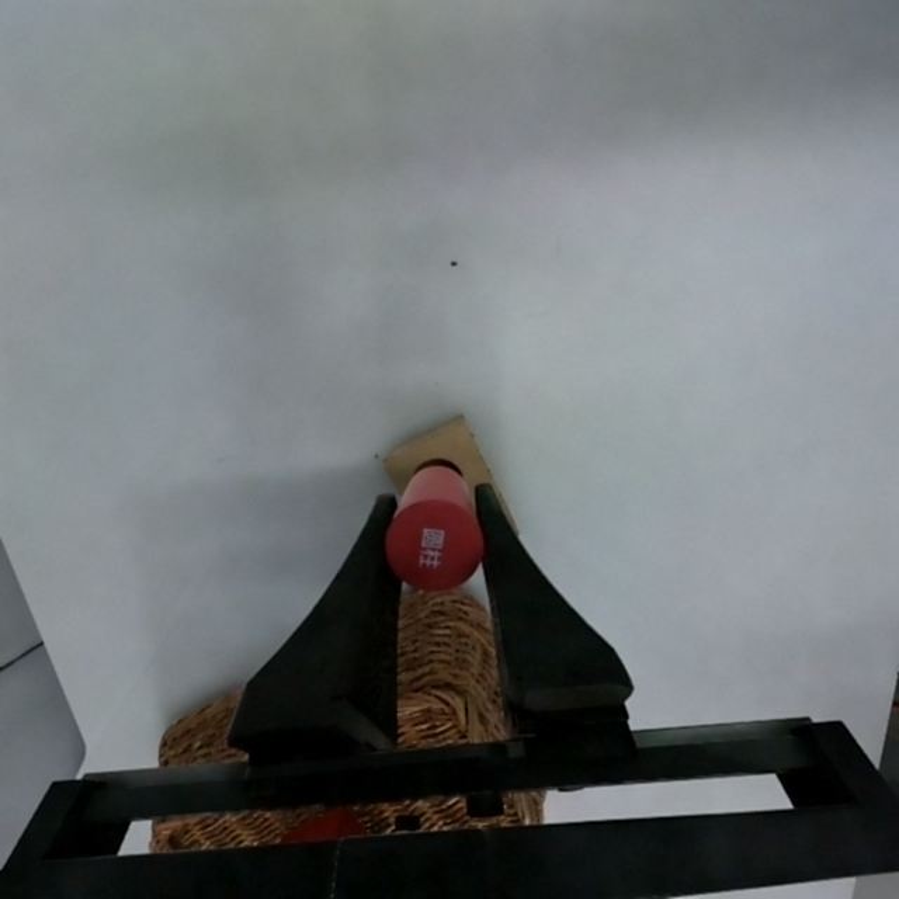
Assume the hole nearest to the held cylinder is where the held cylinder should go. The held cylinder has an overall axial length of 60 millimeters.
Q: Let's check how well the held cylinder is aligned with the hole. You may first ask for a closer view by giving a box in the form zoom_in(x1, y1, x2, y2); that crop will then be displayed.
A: zoom_in(260, 380, 520, 640)
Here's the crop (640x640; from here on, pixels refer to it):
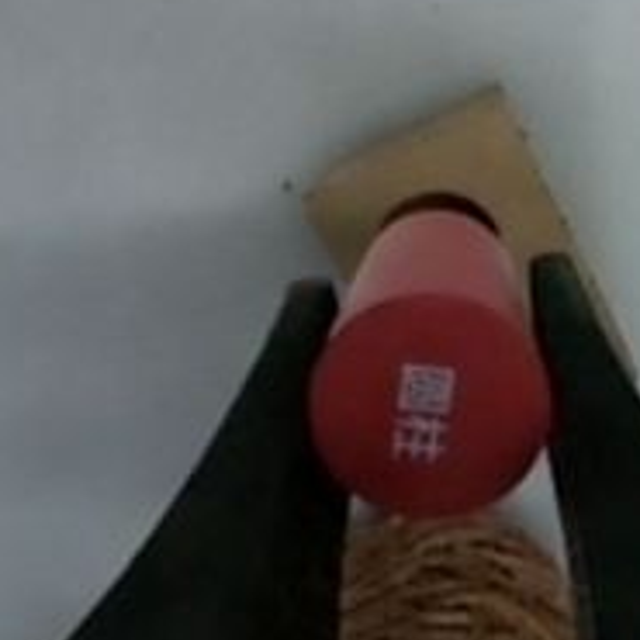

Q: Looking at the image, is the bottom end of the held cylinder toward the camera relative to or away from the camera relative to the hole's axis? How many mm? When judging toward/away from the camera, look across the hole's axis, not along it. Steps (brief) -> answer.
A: Leading end at x=437, y=284, hole at x=437, y=253
Gap along the axis ≈ 35.9 mm
Pushed straight in, it lands at x=444, y=230
Its miss has a component of 23.2 px toward the camera
Scale that way ≈ 4.14 px/mm
Offset = 23.2 / 4.14 = 5.6 mm
Final answer: Toward, 5.6 mm

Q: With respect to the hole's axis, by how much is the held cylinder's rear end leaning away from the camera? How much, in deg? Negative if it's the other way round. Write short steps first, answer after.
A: If it were straight, the held cylinder would be seen about 20° from end-on
It's seen about 15° from end-on
Its rear end leans 20 - 15 = 5° toward the camera, so its leading end points away from the camera
Final answer: -5

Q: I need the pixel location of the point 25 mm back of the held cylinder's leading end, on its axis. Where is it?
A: x=431, y=324

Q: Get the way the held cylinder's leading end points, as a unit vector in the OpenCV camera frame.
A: [0.00, -0.12, 0.99]

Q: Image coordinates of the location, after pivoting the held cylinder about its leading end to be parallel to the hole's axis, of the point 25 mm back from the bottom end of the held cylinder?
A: x=431, y=337
